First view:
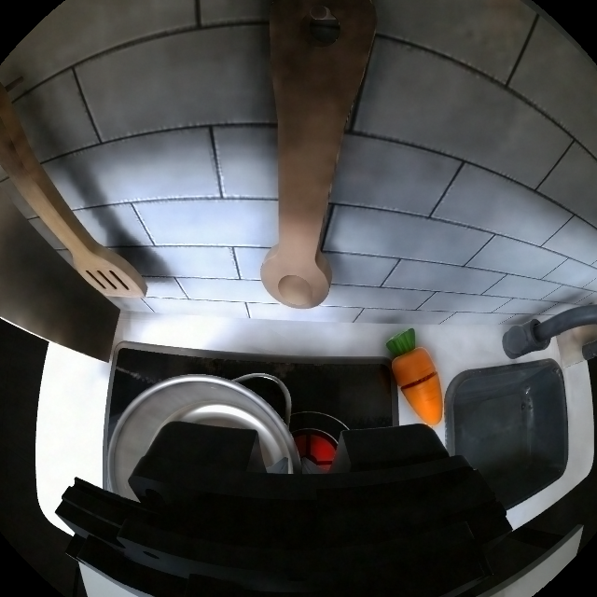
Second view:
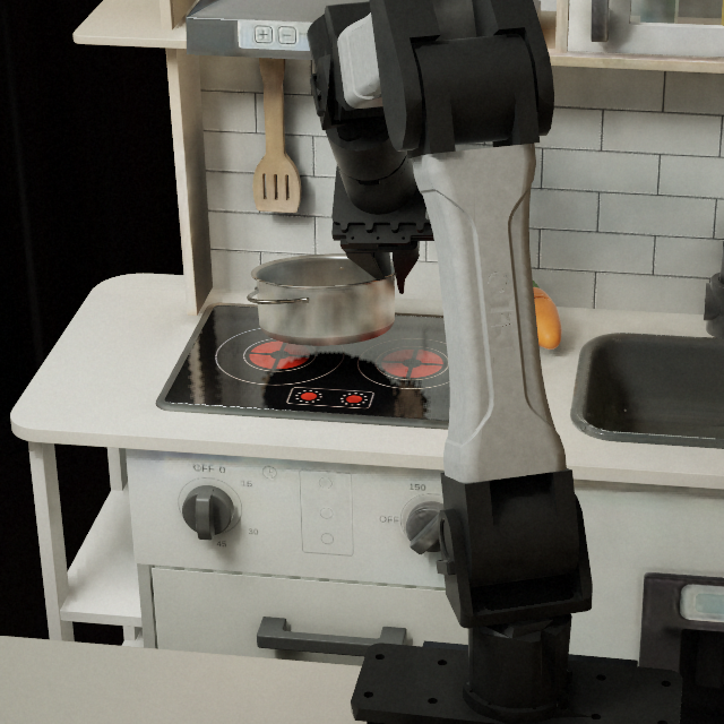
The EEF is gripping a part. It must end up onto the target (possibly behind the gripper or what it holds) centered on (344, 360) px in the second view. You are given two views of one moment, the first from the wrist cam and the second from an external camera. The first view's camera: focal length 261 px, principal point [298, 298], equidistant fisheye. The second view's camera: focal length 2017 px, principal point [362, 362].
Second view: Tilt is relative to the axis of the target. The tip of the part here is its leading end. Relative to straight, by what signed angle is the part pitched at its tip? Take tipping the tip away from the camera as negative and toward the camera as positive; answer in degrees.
+12°
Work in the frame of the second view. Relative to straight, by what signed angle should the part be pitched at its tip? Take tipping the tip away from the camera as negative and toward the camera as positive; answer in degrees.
-12°
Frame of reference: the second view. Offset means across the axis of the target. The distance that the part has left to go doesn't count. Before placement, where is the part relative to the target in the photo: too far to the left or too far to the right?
It's too far to the left.
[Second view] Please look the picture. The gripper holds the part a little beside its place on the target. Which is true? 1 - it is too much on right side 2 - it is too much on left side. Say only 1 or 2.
2
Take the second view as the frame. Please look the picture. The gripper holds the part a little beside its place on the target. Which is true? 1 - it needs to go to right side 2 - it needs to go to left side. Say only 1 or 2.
1
